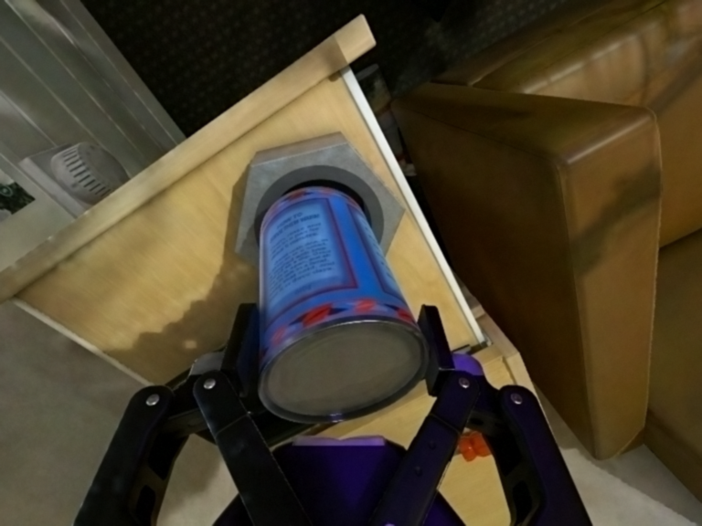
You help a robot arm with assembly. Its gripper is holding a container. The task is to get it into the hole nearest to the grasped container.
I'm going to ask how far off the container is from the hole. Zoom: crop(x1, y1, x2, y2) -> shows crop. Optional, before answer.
crop(140, 70, 460, 390)
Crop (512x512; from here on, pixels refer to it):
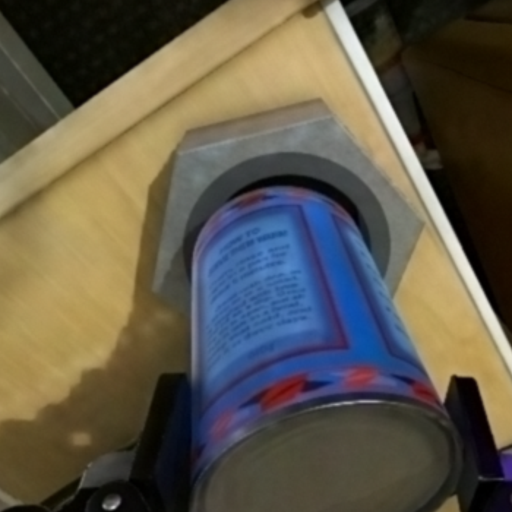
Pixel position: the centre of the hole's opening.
[289, 256]
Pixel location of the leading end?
[280, 264]
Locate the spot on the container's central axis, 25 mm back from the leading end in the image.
[288, 298]
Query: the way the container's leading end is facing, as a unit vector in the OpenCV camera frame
[-0.21, -0.62, 0.76]
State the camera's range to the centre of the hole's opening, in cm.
24.9 cm
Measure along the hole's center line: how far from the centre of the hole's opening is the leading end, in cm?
2.15 cm
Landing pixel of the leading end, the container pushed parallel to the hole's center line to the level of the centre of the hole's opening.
[277, 244]
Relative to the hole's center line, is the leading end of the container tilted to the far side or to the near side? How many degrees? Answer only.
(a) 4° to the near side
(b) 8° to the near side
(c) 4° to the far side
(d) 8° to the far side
b
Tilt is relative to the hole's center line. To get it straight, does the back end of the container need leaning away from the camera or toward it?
Toward the camera
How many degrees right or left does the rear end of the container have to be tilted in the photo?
3° left.
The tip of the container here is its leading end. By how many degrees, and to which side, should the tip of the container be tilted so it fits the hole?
3° to the right
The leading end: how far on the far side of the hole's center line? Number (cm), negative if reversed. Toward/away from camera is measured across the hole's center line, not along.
-0.72
